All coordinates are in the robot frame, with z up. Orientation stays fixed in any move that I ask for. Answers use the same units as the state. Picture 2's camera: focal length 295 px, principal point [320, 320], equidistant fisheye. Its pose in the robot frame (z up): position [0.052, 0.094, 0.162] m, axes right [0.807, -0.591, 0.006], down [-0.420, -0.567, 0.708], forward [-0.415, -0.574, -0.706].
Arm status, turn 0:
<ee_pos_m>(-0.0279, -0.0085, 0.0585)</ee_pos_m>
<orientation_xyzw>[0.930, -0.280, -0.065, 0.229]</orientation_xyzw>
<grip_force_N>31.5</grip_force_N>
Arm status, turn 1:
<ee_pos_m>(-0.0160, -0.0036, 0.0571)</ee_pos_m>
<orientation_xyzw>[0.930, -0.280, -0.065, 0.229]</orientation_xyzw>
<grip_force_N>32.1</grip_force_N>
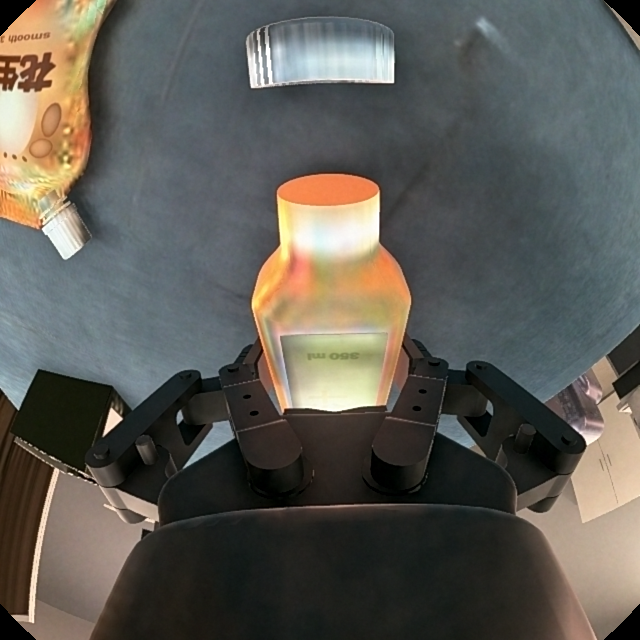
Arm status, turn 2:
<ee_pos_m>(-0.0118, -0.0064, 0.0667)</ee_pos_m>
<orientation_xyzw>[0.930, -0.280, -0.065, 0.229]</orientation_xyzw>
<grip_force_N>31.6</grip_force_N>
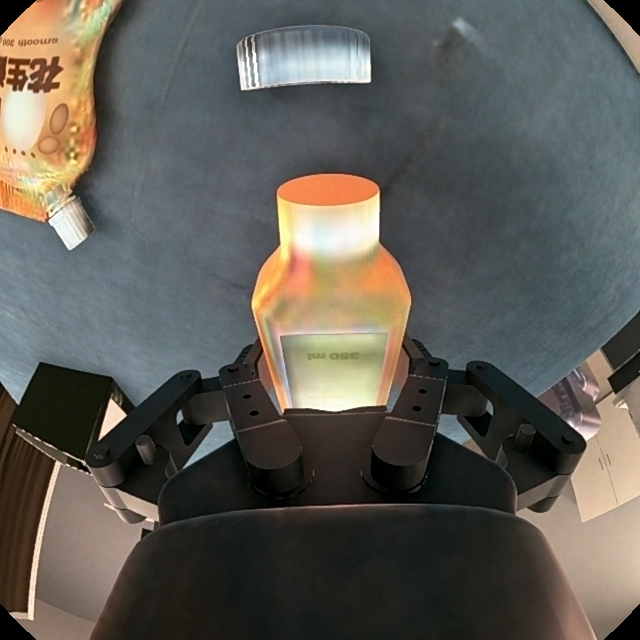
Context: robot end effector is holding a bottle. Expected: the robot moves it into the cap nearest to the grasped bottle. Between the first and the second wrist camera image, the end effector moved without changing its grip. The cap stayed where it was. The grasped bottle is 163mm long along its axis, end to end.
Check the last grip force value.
31.6 N
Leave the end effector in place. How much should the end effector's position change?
(0.0000, 0.0000, 0.0000)
